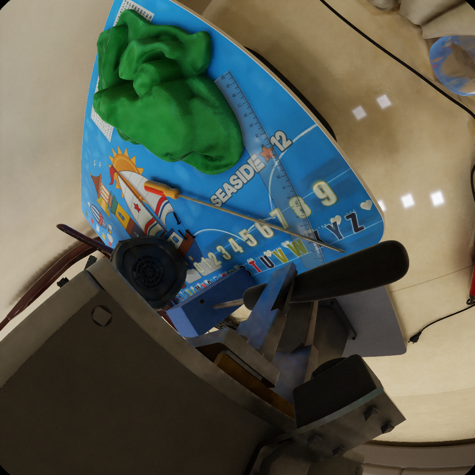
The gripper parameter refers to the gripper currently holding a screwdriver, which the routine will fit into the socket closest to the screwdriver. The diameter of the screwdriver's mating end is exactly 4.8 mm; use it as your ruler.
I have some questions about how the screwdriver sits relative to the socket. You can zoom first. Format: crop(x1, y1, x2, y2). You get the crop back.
crop(170, 270, 270, 370)
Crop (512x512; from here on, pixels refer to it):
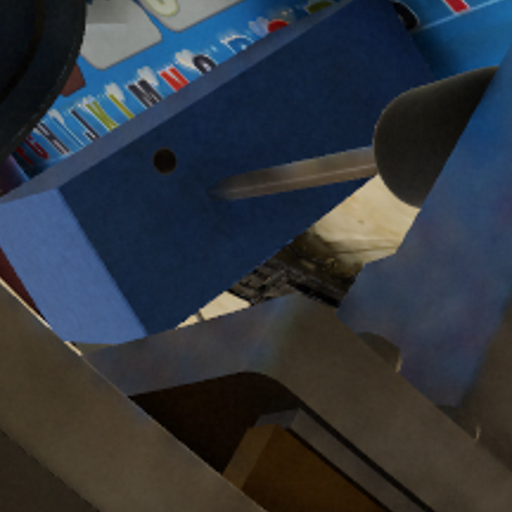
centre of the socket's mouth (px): [164, 161]
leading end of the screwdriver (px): [208, 192]
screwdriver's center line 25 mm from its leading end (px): [266, 181]
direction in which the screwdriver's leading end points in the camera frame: [-0.53, 0.34, 0.78]
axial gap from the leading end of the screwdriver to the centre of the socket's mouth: 16.3 mm
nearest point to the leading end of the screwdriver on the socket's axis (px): [198, 150]
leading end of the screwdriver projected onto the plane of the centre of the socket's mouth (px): [173, 200]
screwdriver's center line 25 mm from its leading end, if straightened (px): [269, 177]
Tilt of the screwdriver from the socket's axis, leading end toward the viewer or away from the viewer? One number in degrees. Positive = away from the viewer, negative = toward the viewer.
2
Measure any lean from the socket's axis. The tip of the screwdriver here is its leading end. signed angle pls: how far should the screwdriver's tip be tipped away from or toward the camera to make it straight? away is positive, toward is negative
-2°
